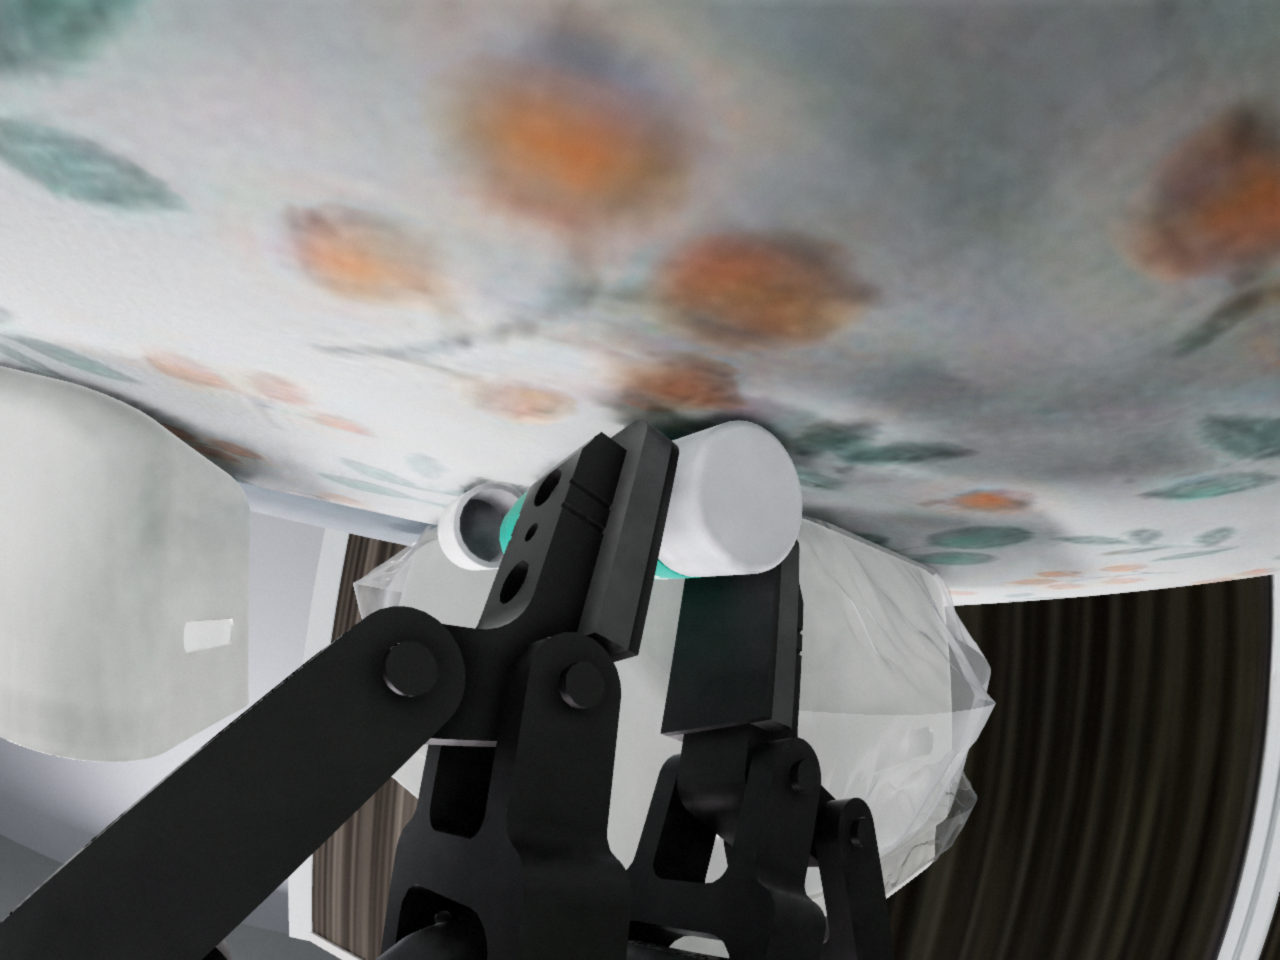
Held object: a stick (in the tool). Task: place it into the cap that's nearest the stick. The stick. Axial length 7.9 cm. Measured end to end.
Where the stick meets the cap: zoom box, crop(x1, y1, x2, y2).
crop(410, 410, 620, 620)
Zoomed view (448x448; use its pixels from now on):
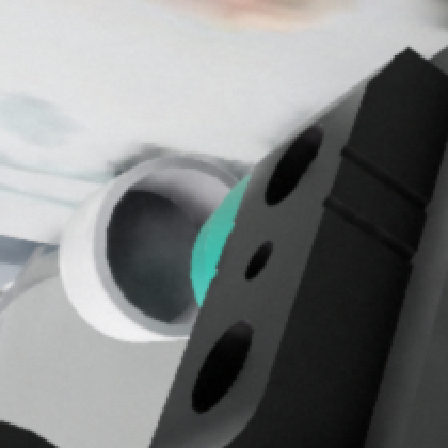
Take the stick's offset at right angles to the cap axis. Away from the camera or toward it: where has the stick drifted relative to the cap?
Away from it
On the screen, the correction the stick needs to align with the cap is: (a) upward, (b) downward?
(a) upward
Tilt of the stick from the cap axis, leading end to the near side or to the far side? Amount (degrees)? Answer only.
5 degrees to the near side
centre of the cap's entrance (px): (182, 245)
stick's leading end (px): (263, 271)
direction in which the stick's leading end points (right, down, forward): [-0.57, 0.16, 0.81]
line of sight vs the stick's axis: 25 degrees
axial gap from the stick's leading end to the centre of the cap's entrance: 14.4 mm
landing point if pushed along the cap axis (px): (227, 279)
